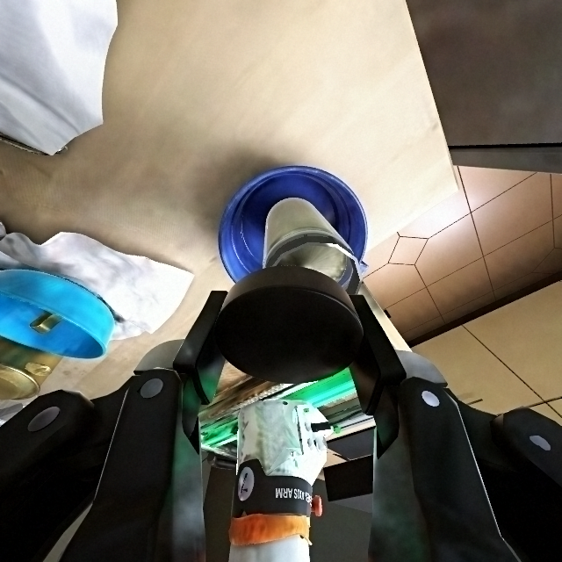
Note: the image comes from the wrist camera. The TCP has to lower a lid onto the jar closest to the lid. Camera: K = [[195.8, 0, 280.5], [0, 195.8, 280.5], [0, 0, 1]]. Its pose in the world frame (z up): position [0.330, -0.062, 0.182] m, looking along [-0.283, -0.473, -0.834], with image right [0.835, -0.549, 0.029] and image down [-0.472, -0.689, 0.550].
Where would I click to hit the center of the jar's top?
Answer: (313, 287)
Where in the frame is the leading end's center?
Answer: (287, 319)
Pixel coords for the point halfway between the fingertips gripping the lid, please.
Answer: (287, 304)
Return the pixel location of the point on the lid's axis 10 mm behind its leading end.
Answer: (287, 339)
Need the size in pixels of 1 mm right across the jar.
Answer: 2.1
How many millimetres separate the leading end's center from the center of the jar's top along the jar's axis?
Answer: 17.0 mm
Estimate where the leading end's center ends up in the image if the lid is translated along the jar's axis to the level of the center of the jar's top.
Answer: (285, 294)
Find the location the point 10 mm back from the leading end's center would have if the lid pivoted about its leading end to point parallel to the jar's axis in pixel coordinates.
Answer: (289, 339)
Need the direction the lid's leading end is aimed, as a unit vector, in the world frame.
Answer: [0.04, -0.03, -1.00]
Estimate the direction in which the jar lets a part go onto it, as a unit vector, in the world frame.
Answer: [0.00, 0.00, -1.00]
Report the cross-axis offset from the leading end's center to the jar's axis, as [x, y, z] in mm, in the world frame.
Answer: [12.8, -4.0, 0.0]
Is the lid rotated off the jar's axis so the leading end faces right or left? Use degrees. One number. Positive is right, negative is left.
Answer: 2.9
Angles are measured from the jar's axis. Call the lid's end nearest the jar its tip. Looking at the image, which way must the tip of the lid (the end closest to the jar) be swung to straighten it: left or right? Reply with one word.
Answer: left
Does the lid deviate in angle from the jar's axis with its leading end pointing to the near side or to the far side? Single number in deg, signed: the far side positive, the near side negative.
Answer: 0.9
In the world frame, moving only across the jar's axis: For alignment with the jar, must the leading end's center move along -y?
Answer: Yes
